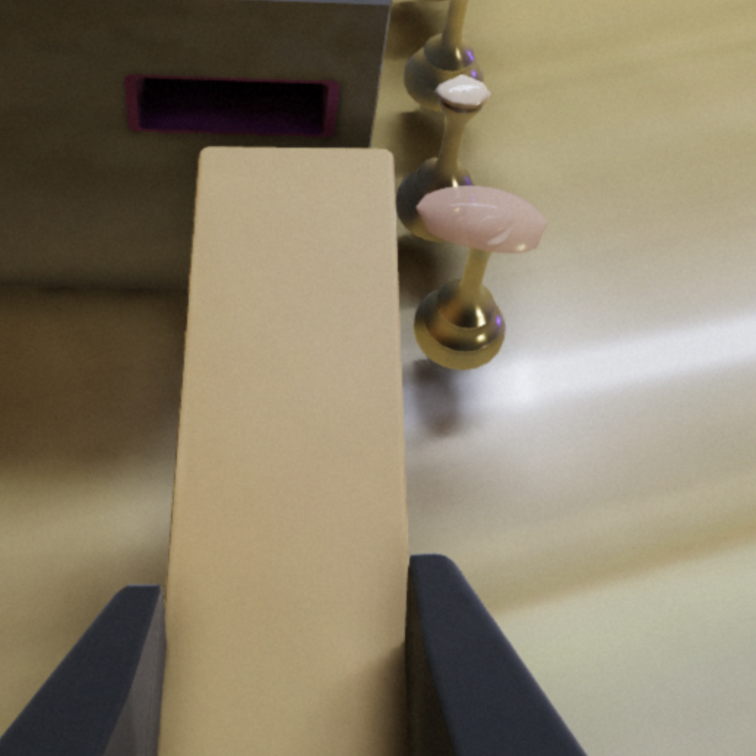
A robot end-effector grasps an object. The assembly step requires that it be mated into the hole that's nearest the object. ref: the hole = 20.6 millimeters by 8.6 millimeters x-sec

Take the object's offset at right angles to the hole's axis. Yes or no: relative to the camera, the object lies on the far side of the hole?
No
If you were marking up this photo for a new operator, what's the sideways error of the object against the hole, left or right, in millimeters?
Right, 6.8 mm
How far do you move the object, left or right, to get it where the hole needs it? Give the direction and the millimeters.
6.8 mm left
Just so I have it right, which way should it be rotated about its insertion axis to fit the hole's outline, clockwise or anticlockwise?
Clockwise
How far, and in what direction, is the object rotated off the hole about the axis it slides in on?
3 degrees counterclockwise
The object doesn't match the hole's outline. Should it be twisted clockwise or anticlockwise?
clockwise
